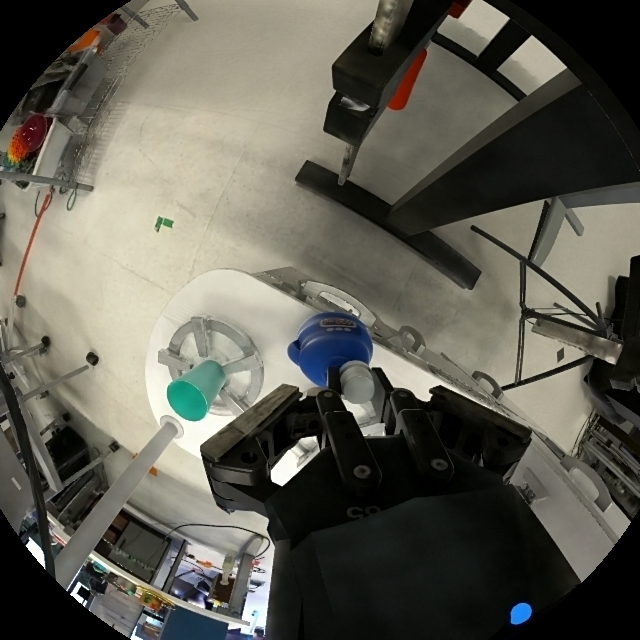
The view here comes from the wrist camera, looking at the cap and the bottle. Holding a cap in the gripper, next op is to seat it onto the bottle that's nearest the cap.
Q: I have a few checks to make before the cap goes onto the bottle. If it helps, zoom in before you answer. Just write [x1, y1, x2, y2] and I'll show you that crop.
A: [310, 330, 410, 430]
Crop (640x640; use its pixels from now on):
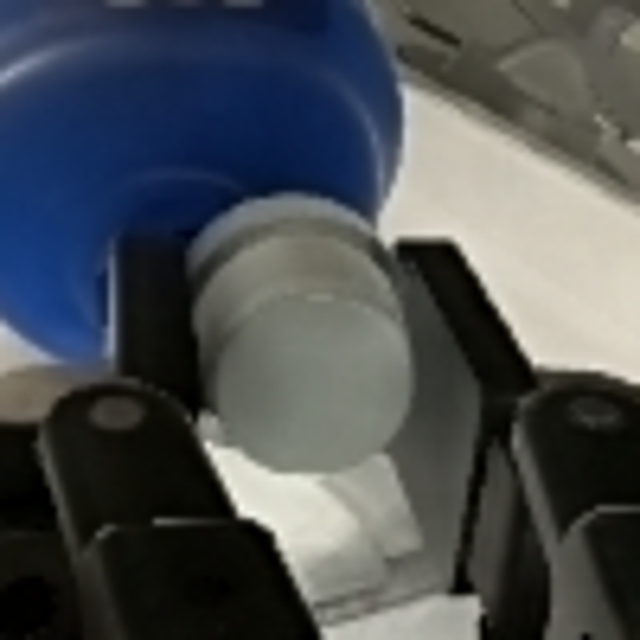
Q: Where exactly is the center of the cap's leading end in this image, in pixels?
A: (285, 308)
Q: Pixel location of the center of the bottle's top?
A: (184, 305)
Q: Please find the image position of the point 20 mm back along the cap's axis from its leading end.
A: (308, 372)
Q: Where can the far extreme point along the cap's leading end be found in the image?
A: (302, 415)
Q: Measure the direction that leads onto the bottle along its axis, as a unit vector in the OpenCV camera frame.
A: [0.03, -0.23, 0.97]
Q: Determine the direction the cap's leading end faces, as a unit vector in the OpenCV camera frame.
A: [0.02, -0.08, 1.00]
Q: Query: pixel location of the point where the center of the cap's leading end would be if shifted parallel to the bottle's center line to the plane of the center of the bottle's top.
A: (279, 282)
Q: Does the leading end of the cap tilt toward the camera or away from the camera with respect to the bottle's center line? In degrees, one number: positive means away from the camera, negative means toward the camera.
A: 8
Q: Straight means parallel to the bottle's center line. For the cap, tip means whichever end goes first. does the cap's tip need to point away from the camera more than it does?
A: no
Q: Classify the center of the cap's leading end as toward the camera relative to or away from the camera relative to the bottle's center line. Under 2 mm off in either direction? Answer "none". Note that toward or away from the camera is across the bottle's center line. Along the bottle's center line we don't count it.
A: none
